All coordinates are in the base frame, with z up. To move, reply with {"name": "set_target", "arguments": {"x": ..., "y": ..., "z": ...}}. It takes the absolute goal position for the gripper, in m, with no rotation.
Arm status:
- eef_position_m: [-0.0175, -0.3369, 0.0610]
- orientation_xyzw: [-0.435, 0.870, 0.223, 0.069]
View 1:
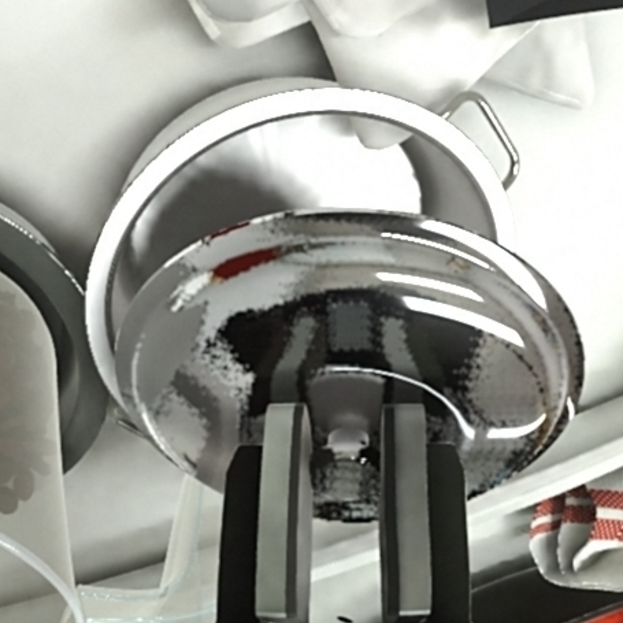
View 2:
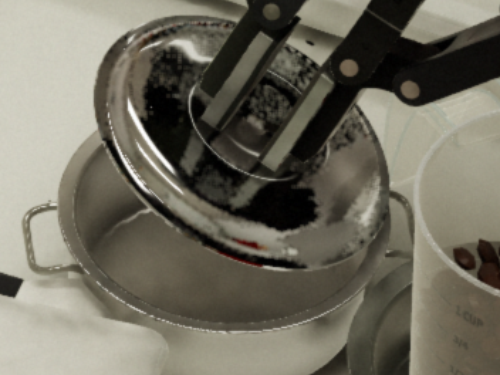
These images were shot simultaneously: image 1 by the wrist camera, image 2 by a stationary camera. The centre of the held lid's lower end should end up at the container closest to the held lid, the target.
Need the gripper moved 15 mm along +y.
{"name": "set_target", "arguments": {"x": -0.0175, "y": -0.3219, "z": 0.0610}}
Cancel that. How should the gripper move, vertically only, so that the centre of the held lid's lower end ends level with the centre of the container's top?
{"name": "set_target", "arguments": {"x": -0.0175, "y": -0.3369, "z": 0.0402}}
